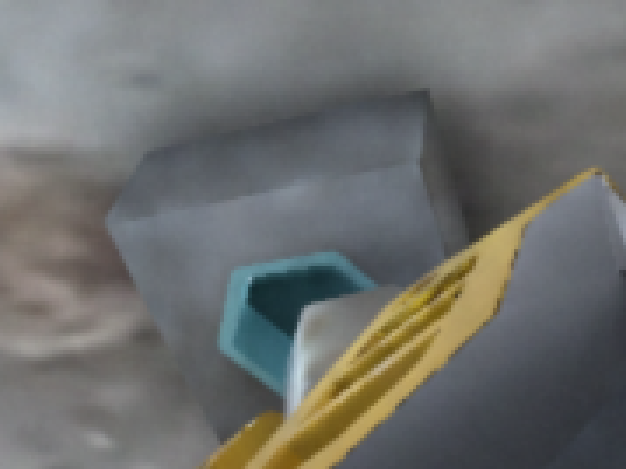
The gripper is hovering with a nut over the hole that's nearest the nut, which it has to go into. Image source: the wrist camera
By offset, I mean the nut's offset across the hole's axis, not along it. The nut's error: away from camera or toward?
Toward the camera.

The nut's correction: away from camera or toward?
Away from the camera.

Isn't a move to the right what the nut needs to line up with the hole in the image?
No

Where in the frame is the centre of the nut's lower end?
(370, 353)

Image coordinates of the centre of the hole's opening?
(312, 333)

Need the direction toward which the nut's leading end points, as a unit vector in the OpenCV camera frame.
[-0.10, -0.58, 0.81]

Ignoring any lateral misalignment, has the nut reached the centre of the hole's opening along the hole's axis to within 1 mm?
No

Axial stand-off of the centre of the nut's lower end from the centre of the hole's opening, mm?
5 mm

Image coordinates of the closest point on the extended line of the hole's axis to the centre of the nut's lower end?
(306, 362)

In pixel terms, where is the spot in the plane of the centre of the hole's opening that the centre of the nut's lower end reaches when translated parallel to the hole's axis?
(374, 323)
